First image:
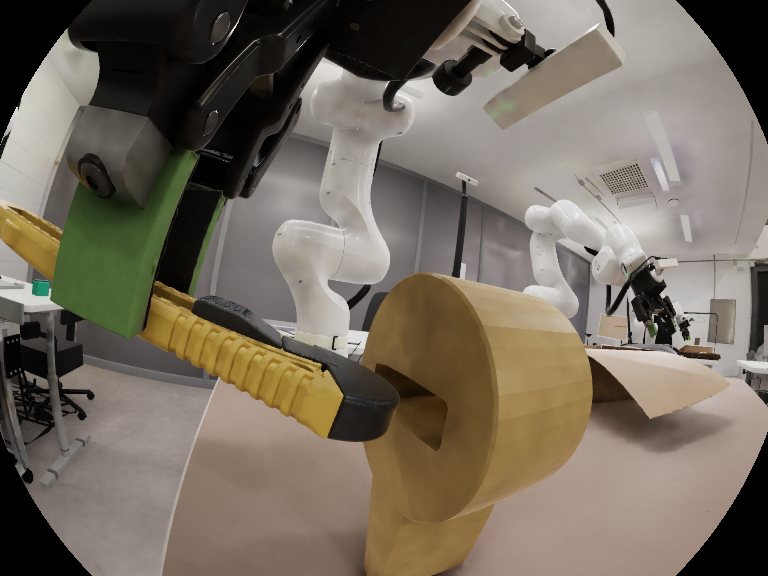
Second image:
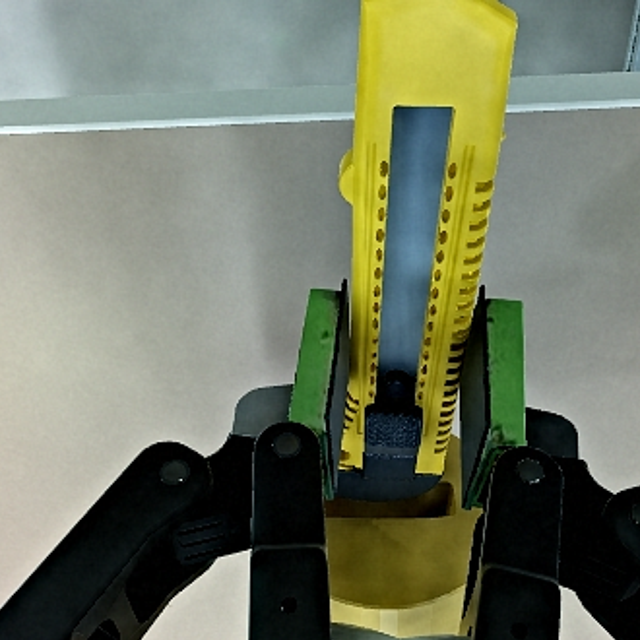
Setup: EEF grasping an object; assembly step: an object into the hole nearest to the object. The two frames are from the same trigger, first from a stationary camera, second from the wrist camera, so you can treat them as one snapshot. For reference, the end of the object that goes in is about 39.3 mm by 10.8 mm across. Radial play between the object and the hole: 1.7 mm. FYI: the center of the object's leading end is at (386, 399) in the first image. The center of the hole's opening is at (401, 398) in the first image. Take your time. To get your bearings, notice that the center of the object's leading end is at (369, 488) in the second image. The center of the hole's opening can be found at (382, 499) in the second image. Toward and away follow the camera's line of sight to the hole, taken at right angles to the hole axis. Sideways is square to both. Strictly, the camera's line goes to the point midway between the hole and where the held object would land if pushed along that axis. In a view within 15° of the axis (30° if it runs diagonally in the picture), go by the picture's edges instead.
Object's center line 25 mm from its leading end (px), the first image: (294, 373)
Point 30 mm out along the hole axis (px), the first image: (293, 396)
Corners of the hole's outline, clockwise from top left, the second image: (311, 481), (452, 480), (457, 518), (309, 519)
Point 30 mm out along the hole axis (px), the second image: (385, 427)
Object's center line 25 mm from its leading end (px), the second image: (371, 444)
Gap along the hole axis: 0.66 cm
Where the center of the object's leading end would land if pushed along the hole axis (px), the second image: (369, 503)
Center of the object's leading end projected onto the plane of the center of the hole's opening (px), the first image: (408, 399)
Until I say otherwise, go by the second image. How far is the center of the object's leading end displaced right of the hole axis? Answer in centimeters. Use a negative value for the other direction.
-0.38
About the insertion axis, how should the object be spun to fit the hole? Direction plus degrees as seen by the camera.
CCW 4.1°
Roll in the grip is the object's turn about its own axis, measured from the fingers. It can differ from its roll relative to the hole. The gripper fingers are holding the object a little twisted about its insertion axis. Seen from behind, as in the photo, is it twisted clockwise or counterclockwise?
Counterclockwise
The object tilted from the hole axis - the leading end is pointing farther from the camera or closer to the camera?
Farther
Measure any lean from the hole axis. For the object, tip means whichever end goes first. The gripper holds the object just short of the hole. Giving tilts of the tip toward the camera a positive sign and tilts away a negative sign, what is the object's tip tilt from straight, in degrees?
-13.9°
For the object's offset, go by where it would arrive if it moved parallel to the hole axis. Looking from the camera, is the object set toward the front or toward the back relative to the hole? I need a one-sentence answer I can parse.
It is set toward the front.
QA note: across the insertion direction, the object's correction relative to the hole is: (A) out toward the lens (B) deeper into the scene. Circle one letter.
B
